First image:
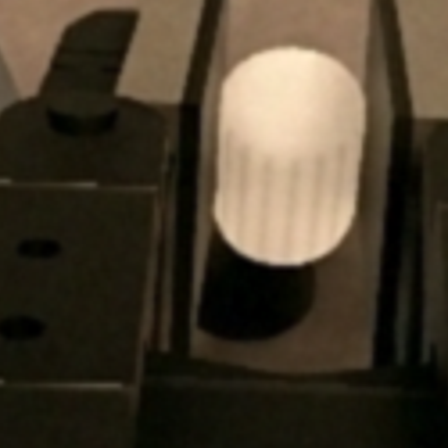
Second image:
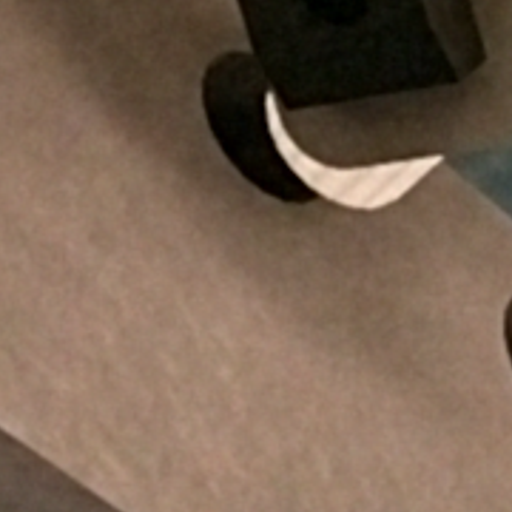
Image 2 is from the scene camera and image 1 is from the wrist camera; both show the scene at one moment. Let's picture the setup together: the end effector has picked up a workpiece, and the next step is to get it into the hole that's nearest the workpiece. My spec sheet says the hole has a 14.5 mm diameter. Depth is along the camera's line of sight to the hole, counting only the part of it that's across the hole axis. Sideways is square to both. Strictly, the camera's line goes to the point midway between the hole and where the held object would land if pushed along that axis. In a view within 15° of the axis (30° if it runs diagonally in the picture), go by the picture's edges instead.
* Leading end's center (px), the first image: (282, 214)
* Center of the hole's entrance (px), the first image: (243, 282)
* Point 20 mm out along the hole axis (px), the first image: (254, 139)
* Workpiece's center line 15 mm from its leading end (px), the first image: (290, 119)
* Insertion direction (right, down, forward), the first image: [-0.11, 0.75, 0.65]
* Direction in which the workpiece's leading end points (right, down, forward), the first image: [-0.10, 0.67, 0.73]
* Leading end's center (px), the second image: (326, 146)
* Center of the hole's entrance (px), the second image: (268, 126)
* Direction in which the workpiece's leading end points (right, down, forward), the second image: [-0.64, 0.59, 0.49]
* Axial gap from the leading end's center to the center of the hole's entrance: 6 mm
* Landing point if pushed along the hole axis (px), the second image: (278, 180)
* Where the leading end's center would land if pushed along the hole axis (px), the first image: (279, 253)

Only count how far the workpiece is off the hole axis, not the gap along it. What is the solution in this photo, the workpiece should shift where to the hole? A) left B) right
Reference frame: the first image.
A

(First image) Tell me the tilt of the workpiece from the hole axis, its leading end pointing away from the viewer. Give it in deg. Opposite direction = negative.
7

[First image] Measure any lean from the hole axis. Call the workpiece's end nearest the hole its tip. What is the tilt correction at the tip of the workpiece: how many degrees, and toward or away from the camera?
7° toward the camera

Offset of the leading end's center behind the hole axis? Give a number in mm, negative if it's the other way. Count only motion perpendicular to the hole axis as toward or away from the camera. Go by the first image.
4
